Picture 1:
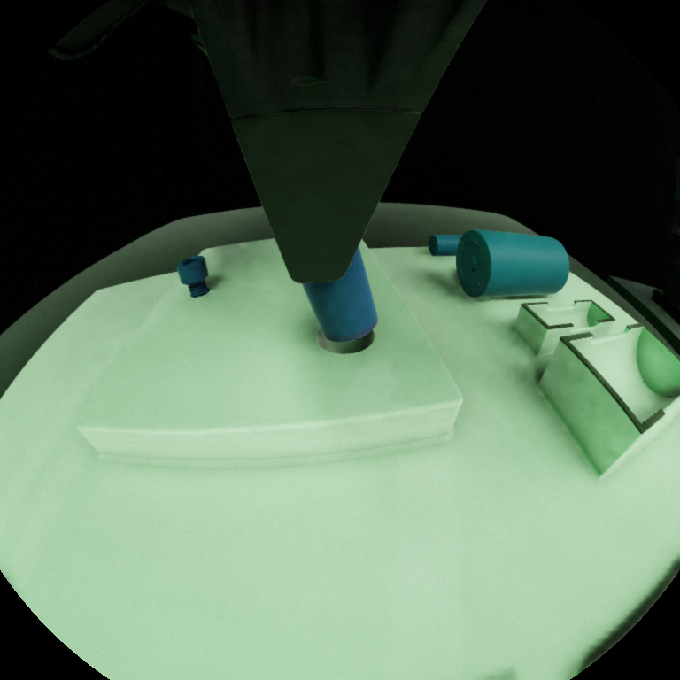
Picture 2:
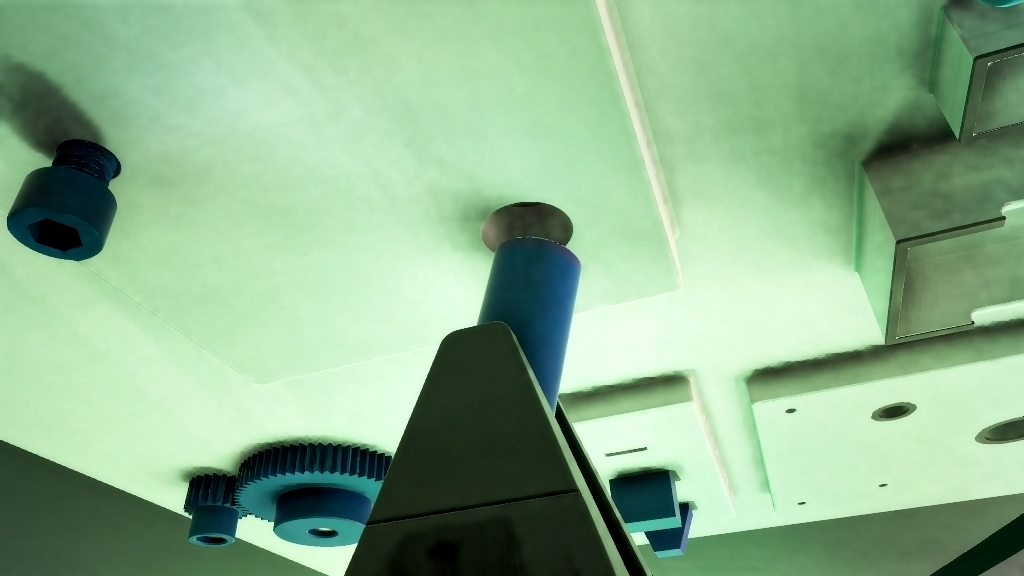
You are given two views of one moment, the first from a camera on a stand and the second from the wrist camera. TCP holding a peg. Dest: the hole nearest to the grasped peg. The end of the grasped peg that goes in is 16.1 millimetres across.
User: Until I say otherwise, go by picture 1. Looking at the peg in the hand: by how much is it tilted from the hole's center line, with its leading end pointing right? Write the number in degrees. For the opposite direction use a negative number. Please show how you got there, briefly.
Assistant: Leading end at [350, 324]
10 mm back along its center line: [339, 293]
If it were straight, that would be at [349, 291]
The difference has a component of 9.6 px left
At about 3.89 px/mm, that's 9.6 / 3.89 = 2.5 mm
Its rear end leans asin(2.5 / 10) = 14° that way, so its leading end points right
=> 14
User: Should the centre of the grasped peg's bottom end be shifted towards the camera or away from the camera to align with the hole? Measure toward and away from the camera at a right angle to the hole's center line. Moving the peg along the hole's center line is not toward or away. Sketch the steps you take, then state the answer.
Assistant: Picture 1: leading end at [350, 324], hole at [345, 335]
Picture 2: leading end at [538, 260], hole at [527, 232]
Let g be the gap along the axis, d the offset away from picture 1's camera, and s the offset to the right in picture 1
s ≈ 1.4 mm
In picture 1 it looks 3.0 mm out along the axis: 0.82 g + 0.58 d - 0.01 s = 3.0
In picture 2 it looks 5.2 mm out along the axis: 0.77 g - 0.63 d - 0.11 s = 5.2
Solving: g = 5.2 mm, d = -2.1 mm
=> Away
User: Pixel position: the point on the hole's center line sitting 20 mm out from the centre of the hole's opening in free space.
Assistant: [343, 271]
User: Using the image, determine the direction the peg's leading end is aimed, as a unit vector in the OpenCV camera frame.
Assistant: [0.28, 0.75, 0.60]
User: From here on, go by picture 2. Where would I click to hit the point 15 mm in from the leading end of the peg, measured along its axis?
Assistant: [522, 333]
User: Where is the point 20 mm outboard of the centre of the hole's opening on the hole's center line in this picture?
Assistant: [532, 324]
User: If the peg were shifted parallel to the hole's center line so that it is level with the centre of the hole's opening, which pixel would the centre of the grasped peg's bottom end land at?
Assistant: [536, 238]
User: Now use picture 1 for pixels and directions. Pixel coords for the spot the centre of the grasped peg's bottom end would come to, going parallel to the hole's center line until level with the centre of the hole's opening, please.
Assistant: [350, 339]
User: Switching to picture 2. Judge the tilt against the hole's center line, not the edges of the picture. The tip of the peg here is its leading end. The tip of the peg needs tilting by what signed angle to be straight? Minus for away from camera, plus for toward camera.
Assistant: -4°
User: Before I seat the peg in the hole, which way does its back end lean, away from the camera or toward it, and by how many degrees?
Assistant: Away from the camera, by 4 degrees.
